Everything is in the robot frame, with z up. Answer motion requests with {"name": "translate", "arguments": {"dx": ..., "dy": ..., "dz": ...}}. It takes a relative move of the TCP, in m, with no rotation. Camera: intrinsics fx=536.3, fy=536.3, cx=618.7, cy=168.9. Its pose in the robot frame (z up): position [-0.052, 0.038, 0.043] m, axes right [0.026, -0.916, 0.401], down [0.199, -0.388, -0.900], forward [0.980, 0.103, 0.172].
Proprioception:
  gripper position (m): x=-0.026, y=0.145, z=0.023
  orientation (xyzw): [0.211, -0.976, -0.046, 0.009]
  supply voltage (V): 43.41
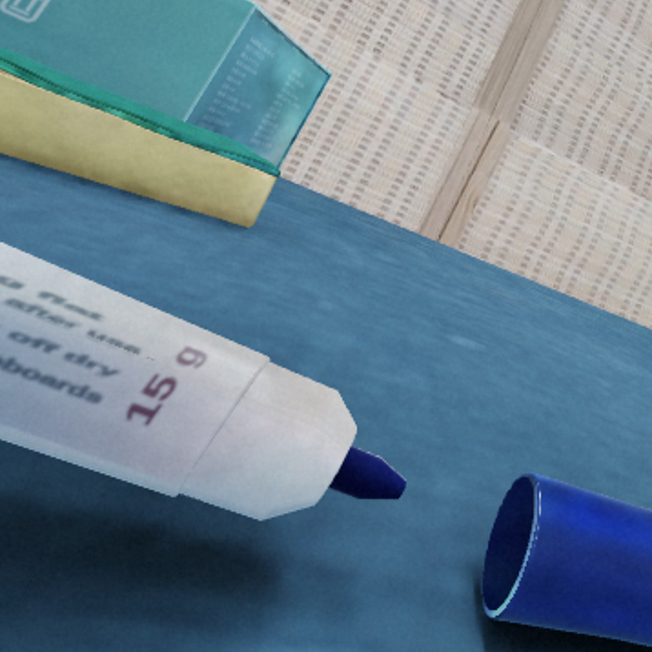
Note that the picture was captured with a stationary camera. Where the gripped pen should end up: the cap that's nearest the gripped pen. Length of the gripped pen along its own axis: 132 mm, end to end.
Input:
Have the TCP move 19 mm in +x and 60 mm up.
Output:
{"name": "translate", "arguments": {"dx": 0.019, "dy": 0.000, "dz": 0.060}}
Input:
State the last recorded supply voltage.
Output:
43.41 V
